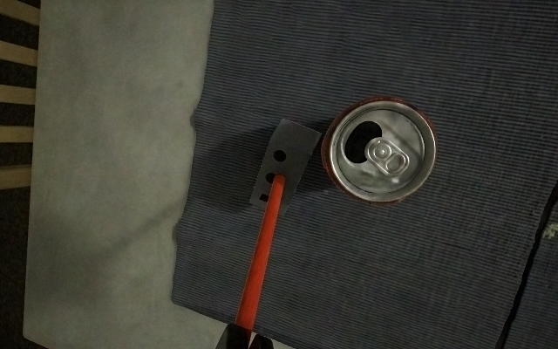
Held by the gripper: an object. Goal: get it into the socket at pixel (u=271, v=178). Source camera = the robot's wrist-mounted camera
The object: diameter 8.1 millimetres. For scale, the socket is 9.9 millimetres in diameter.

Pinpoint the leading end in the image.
(279, 177)
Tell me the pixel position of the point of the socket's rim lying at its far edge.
(269, 182)
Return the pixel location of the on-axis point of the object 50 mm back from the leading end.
(268, 225)
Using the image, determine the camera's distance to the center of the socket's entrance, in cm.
22.6 cm
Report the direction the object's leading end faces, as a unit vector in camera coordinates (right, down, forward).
[0.14, -0.57, 0.81]
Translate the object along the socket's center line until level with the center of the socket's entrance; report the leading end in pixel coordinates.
(282, 172)
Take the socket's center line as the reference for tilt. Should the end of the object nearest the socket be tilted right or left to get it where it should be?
right
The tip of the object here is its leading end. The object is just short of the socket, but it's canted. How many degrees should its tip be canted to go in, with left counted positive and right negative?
-5.2°
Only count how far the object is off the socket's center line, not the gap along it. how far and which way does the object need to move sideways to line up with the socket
5.8 mm left
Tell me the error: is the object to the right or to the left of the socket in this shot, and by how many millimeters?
To the right, 5.8 millimeters
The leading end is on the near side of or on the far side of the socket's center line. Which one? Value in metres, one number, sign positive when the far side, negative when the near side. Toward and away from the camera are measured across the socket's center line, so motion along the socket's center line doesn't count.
-0.0091
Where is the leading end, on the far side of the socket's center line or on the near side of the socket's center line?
Near side
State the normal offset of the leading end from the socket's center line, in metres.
0.0108 m
